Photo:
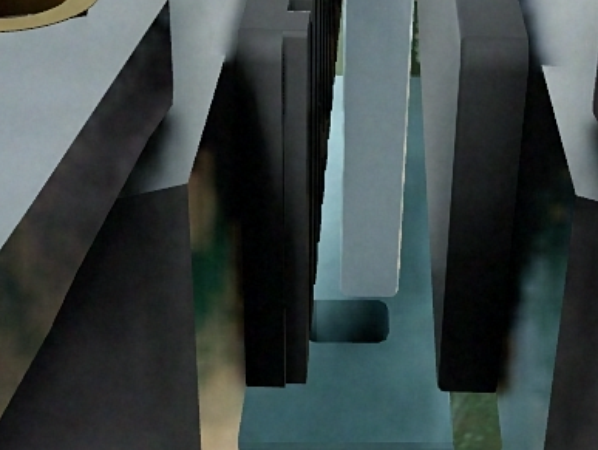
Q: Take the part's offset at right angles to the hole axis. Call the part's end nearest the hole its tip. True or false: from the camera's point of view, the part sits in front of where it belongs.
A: True

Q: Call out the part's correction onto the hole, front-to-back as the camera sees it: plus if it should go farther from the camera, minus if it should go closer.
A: +2 mm

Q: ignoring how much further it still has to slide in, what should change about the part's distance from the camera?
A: make it farther

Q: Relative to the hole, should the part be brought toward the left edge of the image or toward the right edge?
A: It should be brought toward the left edge.

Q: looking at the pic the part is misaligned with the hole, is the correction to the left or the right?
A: to the left

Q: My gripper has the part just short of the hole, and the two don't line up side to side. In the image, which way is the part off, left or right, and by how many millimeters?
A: Right, 3 mm

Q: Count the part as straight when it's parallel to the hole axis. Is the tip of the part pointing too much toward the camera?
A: Yes

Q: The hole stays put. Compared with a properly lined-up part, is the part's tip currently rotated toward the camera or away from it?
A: The tip is rotated 2° toward the camera.
